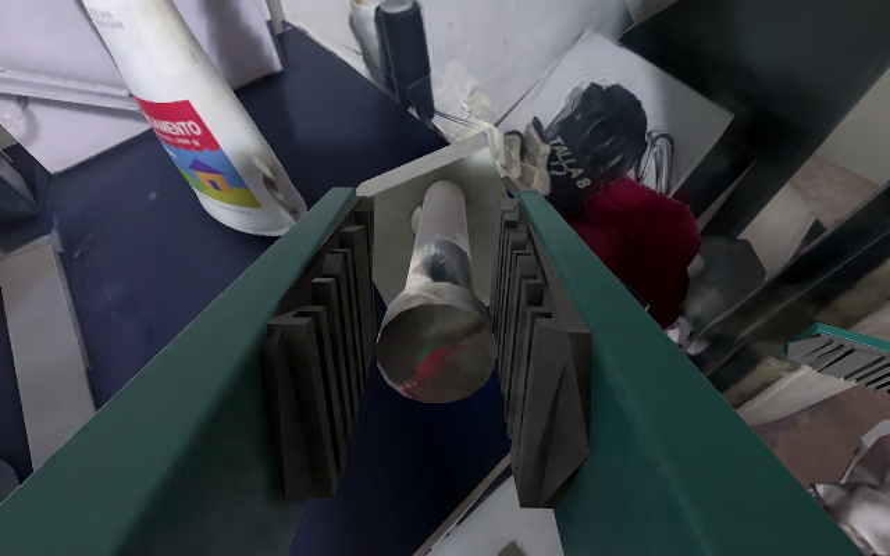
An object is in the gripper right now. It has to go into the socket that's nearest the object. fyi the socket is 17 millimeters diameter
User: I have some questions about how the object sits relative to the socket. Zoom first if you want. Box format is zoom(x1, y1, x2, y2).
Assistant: zoom(360, 120, 510, 270)
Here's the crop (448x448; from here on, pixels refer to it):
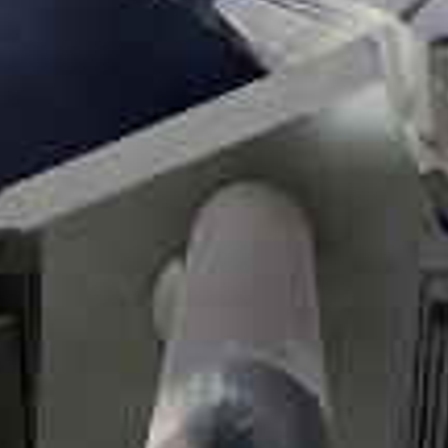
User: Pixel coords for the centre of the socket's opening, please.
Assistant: (213, 308)
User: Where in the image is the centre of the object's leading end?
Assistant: (251, 240)
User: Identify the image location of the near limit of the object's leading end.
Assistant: (260, 182)
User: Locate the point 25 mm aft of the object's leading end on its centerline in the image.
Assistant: (248, 297)
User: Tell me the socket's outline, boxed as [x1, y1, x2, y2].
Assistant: [152, 247, 275, 366]
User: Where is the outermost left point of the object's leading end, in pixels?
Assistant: (192, 232)
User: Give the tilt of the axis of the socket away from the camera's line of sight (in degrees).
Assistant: 17°
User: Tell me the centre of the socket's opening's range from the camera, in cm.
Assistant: 18.3 cm
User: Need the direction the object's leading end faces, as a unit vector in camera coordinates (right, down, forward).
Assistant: [0.01, -0.43, 0.90]
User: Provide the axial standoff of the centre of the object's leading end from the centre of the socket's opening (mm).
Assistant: 2 mm
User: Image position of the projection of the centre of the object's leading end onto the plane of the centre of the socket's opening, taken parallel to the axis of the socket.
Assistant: (251, 237)
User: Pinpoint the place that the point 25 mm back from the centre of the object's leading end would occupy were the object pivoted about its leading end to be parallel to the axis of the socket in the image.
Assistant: (246, 292)
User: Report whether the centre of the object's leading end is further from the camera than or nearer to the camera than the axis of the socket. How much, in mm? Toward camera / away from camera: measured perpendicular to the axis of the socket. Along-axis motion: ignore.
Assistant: nearer, 11 mm
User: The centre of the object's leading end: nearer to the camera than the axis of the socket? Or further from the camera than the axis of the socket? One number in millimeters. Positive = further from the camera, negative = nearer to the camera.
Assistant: -11
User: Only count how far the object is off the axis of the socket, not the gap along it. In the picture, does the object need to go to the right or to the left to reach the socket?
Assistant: It needs to go to the left.
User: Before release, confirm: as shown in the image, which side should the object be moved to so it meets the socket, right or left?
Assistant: Left
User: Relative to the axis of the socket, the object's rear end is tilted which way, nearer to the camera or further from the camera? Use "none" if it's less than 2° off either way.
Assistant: none
